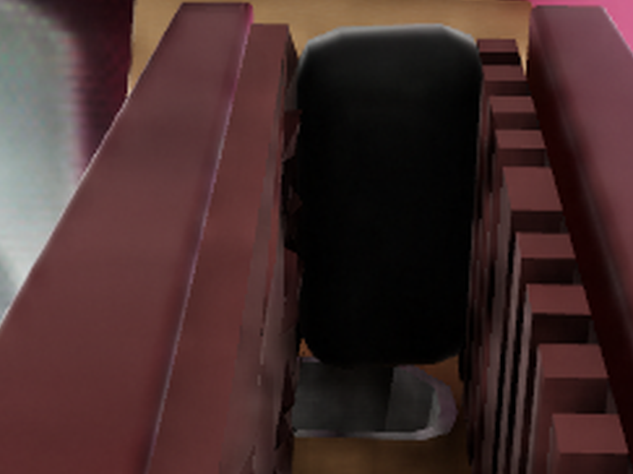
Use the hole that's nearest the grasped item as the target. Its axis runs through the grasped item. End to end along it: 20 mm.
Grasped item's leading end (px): [383, 353]
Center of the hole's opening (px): [348, 396]
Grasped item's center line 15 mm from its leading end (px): [390, 117]
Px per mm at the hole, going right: 16.8
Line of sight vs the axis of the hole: 54 deg
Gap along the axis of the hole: 3.2 mm
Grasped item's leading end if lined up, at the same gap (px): [355, 351]
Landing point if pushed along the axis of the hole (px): [377, 397]
